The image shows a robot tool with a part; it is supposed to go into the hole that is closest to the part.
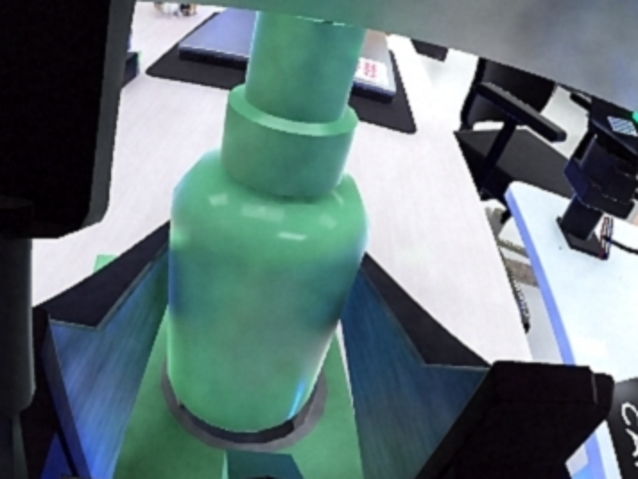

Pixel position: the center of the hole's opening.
(245, 379)
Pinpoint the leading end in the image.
(240, 372)
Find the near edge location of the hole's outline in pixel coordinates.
(233, 443)
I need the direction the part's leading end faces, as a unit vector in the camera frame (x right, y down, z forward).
[-0.19, 0.70, 0.69]
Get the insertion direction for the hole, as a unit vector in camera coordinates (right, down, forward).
[-0.19, 0.70, 0.69]
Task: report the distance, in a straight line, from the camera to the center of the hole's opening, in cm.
16.3 cm
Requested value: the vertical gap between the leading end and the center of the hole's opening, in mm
2.5 mm
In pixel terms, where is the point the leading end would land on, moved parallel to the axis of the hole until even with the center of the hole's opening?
(239, 376)
